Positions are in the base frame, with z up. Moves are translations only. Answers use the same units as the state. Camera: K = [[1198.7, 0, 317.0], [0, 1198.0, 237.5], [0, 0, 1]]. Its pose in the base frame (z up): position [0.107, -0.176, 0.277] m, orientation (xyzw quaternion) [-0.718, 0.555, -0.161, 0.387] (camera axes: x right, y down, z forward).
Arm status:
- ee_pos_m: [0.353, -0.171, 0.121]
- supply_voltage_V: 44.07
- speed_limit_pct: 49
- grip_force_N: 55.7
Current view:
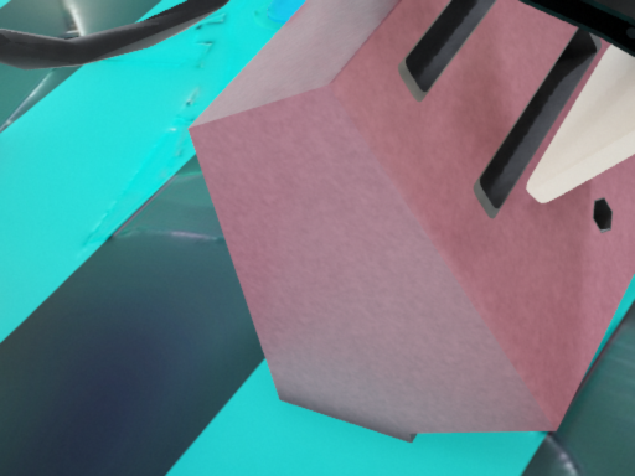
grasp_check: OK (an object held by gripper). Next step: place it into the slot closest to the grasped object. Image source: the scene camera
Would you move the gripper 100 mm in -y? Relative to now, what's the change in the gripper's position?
[0.000, -0.100, 0.000]
